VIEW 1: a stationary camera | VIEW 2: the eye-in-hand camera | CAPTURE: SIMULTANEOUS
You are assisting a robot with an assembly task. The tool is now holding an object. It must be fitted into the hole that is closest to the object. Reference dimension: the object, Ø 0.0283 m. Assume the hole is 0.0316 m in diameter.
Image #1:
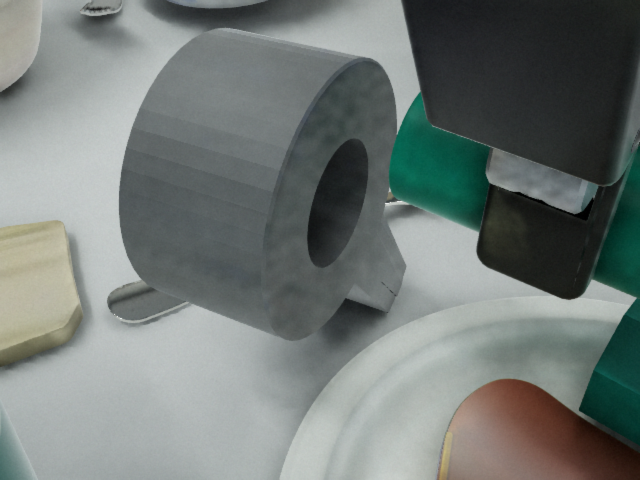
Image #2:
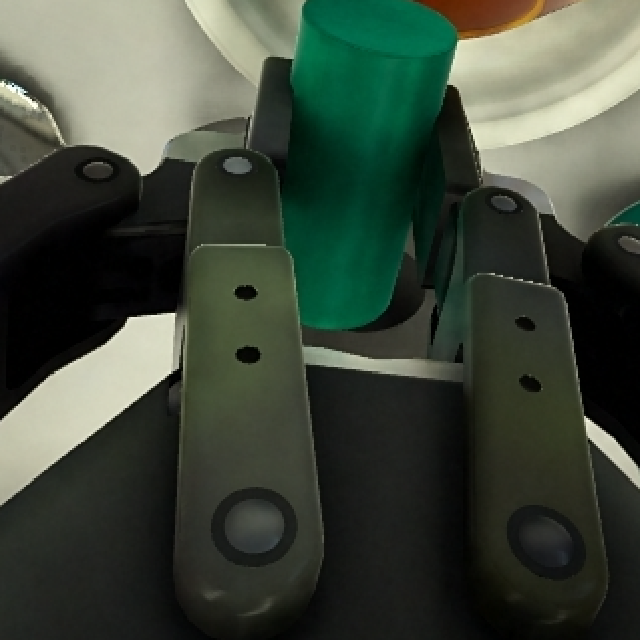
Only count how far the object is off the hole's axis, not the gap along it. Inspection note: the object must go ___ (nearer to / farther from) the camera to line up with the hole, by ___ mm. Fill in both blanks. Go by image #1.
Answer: Farther from, 4.2 mm
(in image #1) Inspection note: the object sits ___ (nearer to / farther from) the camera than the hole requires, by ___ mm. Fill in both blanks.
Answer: Nearer to, 4.2 mm
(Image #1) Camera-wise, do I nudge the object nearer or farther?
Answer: farther
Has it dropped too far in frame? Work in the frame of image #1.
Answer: No
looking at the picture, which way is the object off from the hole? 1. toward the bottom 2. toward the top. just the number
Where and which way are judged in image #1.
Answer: 2
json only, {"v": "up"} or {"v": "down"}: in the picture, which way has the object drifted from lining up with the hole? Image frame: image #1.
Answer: {"v": "up"}
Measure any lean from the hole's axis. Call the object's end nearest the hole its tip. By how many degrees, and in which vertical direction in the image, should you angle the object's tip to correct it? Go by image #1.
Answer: 6° down
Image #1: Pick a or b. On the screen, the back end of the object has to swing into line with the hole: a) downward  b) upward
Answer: b
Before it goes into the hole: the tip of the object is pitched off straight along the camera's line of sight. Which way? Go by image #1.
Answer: Away from the lens
